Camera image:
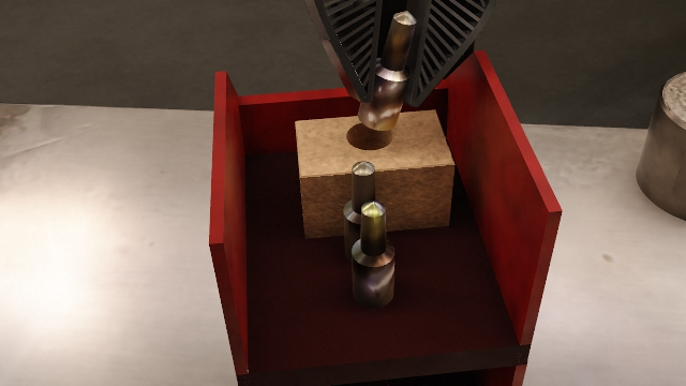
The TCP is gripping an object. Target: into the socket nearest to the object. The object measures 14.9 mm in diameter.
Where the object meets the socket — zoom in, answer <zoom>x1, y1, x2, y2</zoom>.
<zoom>240, 0, 530, 290</zoom>
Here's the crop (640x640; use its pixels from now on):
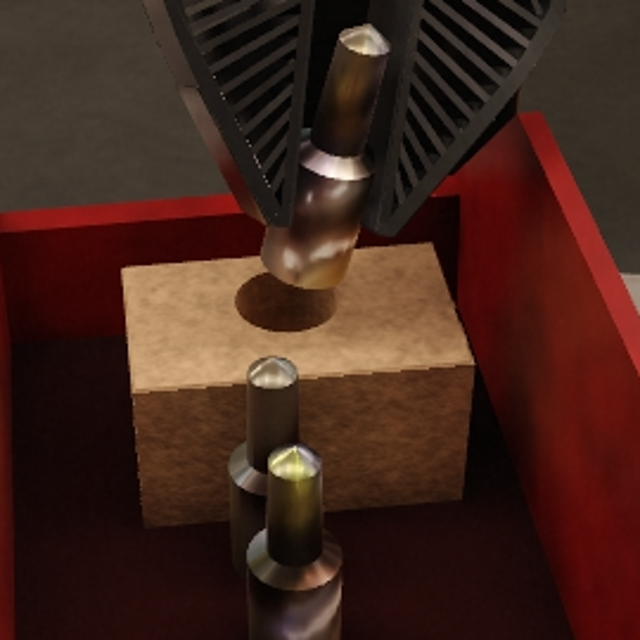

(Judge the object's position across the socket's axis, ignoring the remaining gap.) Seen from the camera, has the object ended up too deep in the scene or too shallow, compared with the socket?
Too shallow

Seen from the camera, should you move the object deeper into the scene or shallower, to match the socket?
Deeper

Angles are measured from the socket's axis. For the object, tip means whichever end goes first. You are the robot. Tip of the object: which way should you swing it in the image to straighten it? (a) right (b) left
a
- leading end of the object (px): (303, 261)
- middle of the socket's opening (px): (287, 300)
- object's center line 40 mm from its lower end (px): (362, 51)
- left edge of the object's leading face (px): (260, 254)
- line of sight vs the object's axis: 56°
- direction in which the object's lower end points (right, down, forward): [-0.19, 0.74, 0.64]
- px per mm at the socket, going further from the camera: 3.4

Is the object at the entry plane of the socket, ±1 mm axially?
no
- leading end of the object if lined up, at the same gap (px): (286, 243)
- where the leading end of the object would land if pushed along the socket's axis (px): (303, 319)
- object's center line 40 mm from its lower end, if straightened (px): (305, 48)
